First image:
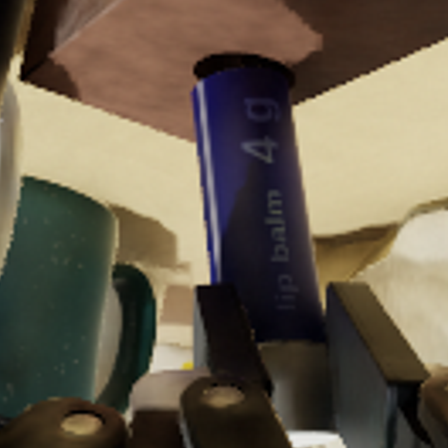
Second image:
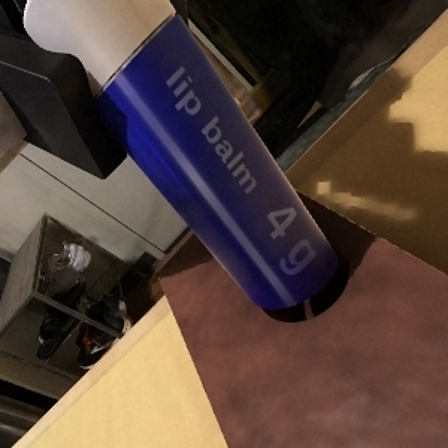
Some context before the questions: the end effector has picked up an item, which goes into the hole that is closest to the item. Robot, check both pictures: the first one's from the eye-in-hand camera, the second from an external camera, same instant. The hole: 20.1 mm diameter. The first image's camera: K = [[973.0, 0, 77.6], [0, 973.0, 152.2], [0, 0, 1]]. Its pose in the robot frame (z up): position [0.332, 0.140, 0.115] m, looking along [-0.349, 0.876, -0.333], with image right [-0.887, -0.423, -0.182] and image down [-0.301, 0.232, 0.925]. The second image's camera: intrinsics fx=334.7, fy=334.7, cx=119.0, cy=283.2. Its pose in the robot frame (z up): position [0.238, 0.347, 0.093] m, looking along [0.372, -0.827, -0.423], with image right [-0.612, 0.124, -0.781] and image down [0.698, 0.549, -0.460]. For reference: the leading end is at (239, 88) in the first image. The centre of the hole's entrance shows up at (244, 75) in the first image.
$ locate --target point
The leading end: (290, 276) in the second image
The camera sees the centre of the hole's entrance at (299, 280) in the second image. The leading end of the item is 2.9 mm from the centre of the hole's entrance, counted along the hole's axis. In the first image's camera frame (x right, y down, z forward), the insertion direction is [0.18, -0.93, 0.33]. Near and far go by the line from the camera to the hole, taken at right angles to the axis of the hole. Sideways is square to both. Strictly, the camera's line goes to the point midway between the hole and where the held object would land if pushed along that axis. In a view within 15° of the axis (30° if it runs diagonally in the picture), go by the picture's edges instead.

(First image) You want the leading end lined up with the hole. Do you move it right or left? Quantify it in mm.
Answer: Right, 1 mm
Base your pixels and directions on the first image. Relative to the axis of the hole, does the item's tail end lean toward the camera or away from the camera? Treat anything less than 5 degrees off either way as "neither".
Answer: neither
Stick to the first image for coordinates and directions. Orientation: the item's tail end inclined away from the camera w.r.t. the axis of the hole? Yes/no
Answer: No
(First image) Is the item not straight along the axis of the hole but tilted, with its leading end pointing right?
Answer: No
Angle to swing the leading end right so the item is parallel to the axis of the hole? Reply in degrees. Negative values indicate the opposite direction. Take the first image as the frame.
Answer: 13
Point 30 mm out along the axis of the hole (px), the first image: (223, 220)
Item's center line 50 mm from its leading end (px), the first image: (271, 341)
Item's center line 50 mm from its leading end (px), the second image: (139, 76)
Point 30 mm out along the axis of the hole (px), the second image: (207, 204)
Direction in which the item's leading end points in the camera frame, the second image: [0.67, 0.66, 0.34]
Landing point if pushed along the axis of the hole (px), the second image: (297, 282)
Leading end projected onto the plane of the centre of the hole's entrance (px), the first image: (241, 75)
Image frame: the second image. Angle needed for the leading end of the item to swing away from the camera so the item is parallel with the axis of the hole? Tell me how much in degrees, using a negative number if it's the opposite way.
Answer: 9
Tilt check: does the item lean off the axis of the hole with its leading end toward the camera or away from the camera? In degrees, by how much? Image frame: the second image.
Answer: Toward, 9 degrees
